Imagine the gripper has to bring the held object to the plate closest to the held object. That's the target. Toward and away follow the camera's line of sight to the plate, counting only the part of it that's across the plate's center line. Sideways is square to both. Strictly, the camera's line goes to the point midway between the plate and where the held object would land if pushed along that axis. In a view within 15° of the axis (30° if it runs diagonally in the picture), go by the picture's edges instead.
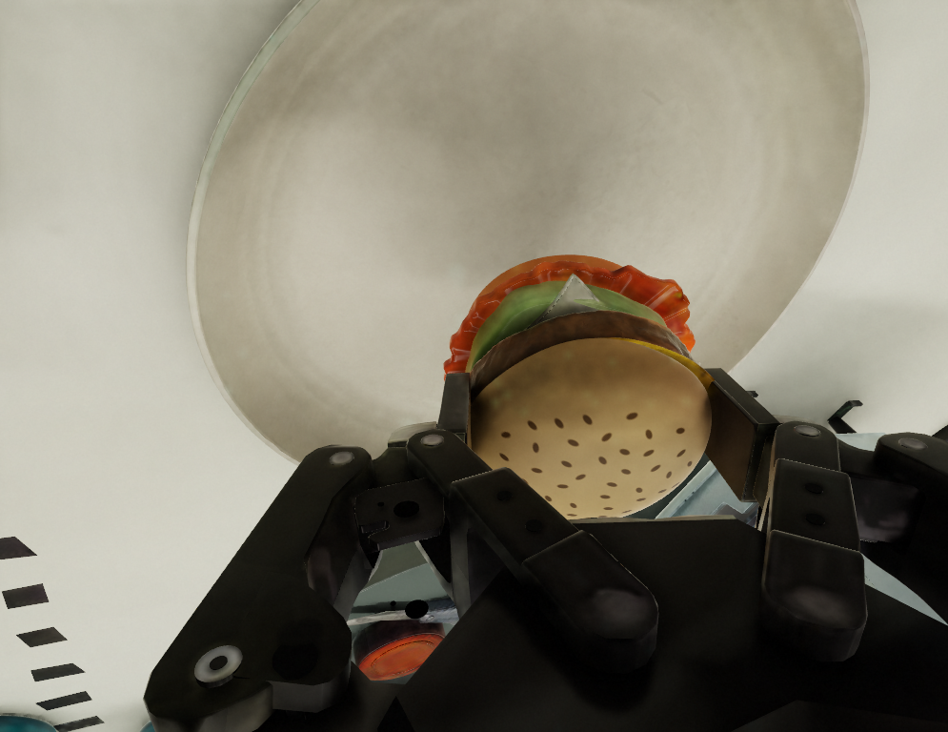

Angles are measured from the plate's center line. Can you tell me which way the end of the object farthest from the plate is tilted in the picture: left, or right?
Left

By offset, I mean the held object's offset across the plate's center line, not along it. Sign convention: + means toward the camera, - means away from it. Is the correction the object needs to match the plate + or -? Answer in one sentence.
The correction is -.

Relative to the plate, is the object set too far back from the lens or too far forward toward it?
Too far forward toward the lens, 5.2 mm.

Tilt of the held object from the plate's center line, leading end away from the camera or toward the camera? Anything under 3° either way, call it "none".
Away

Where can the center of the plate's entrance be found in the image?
(560, 304)

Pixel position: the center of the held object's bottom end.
(563, 337)

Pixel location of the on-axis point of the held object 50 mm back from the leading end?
(585, 449)

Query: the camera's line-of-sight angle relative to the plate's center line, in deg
46.4°

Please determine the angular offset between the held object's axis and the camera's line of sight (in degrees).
40.1°

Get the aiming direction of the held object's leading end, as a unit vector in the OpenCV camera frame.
[-0.02, -0.67, 0.74]

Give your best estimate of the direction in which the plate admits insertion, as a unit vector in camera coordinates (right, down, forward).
[-0.31, -0.68, 0.66]

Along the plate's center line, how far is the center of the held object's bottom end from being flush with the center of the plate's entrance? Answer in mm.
19.1 mm

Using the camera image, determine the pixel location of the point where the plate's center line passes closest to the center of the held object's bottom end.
(582, 336)

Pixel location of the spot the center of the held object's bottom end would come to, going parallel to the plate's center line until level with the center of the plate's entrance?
(542, 304)
